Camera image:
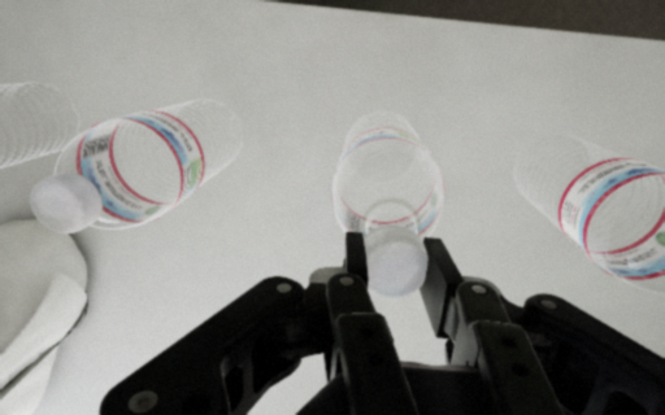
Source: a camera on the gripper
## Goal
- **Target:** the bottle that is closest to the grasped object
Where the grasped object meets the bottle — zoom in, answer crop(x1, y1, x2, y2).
crop(330, 180, 470, 320)
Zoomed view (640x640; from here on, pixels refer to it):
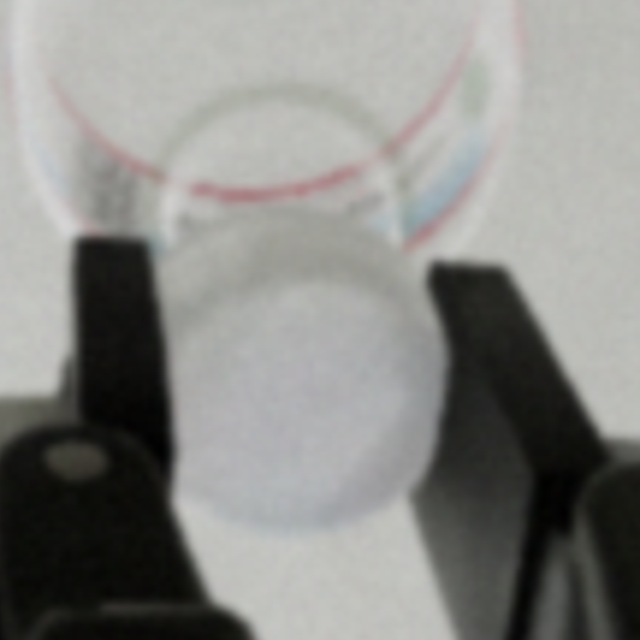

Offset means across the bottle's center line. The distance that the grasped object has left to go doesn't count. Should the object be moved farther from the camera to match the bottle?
No

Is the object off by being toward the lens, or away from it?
Away from the lens, 2.9 mm.

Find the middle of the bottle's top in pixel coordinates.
(284, 254)

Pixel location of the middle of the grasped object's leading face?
(278, 344)

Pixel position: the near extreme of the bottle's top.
(272, 146)

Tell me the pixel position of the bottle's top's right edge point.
(402, 242)

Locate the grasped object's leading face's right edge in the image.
(435, 325)

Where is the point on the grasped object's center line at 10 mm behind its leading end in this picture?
(290, 397)

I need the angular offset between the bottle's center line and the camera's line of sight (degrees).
24.8°

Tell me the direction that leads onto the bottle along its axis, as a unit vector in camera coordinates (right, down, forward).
[0.09, -0.35, 0.93]

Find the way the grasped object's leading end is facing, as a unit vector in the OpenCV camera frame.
[0.03, -0.34, 0.94]

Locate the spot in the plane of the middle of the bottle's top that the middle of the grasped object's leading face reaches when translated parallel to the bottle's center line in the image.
(271, 283)
